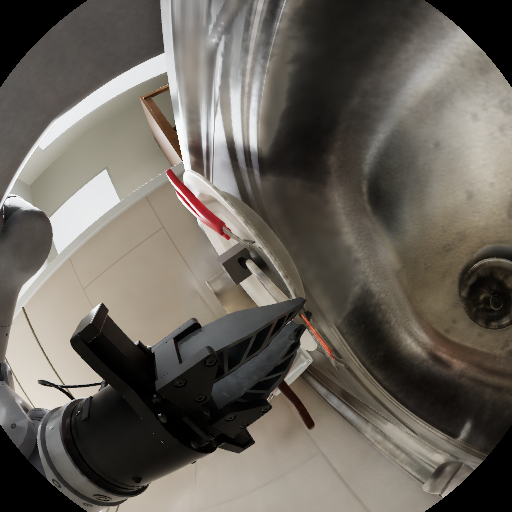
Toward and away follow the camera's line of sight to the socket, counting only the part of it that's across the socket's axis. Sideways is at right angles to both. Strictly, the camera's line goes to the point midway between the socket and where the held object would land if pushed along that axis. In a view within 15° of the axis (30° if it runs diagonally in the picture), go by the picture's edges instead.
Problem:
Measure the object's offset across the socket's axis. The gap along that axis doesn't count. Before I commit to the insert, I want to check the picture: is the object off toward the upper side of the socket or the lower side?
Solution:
It's off toward the upper side in the picture.
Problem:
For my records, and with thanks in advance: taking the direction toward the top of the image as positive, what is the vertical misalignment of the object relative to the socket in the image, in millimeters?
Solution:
+2 mm
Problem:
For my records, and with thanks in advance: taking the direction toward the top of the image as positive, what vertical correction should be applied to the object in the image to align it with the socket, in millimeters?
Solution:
-2 mm
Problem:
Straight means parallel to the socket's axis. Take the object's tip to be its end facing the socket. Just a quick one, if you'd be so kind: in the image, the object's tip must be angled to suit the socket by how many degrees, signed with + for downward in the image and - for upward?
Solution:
+8°
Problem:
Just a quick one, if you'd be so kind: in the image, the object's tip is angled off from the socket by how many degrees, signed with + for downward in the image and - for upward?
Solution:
-8°
